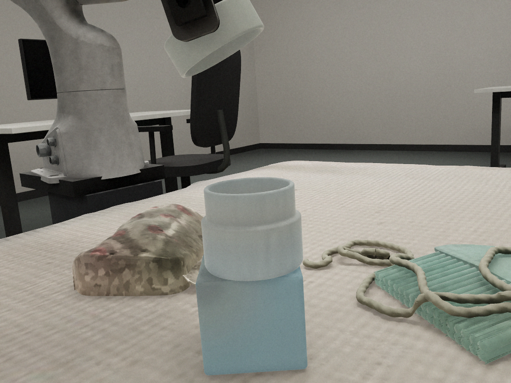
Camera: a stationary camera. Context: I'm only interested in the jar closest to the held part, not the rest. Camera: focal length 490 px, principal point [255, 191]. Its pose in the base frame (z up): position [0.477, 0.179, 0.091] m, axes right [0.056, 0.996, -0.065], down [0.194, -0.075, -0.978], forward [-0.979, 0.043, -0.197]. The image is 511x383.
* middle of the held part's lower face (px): [223, 53]
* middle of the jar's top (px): [248, 184]
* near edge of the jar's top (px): [250, 194]
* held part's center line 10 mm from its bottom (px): [213, 36]
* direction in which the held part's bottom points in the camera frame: [0.51, 0.85, 0.14]
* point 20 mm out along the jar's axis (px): [246, 144]
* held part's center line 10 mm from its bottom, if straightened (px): [221, 33]
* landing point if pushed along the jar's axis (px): [232, 177]
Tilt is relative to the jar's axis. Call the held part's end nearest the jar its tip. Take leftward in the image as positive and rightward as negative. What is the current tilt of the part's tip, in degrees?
-27°
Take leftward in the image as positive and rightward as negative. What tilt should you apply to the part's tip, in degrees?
27°
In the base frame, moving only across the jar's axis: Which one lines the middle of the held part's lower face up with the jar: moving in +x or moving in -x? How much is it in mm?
Unclear from this view: probably between 24.0 mm +x and 36.0 mm +x. A closer look or another angle would help.
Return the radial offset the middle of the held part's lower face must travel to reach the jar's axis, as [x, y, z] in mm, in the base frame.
[26.2, 7.7, 0.0]
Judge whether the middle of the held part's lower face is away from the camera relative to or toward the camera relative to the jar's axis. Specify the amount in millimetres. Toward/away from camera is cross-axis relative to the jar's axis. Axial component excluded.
Hard to tell from this view: somewhere between 18.0 mm away and 30.0 mm away. A closer look or another angle would help.
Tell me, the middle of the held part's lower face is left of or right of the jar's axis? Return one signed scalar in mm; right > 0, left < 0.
-8.1
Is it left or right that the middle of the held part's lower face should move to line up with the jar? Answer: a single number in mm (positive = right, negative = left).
8.1
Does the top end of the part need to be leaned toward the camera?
Yes
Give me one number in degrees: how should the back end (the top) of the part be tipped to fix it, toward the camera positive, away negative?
+3°
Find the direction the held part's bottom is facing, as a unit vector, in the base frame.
[0.06, 0.45, -0.89]
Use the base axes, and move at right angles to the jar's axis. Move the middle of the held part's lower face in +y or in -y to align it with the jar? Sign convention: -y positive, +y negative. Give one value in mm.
-7.7
